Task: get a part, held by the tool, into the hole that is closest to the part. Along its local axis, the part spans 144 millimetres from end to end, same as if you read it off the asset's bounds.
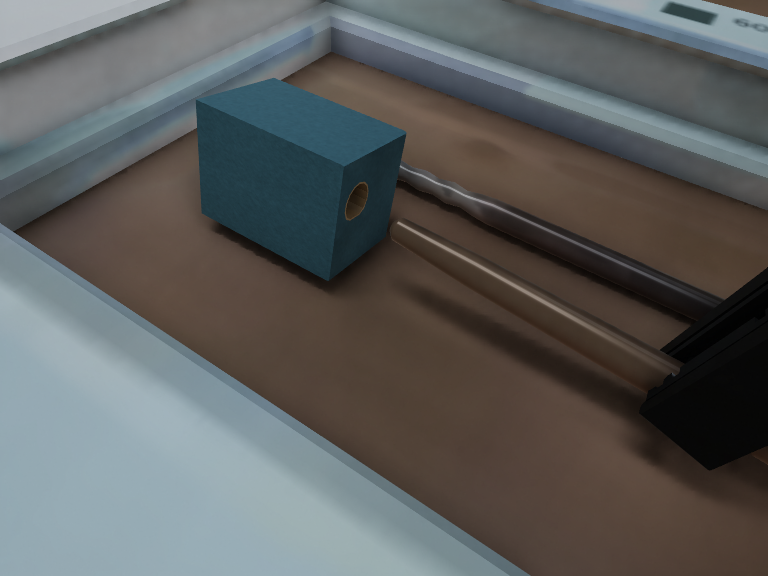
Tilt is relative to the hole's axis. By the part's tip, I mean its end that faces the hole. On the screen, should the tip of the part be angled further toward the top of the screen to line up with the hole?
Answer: No
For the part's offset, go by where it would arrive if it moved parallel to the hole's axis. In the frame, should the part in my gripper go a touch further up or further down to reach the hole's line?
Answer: up
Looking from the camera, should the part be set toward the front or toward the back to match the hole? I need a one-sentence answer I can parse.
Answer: It should be set toward the front.
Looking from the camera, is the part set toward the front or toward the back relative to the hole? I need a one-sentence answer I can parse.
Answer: It is set toward the back.
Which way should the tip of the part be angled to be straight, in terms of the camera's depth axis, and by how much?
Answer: Away from the camera, 3°
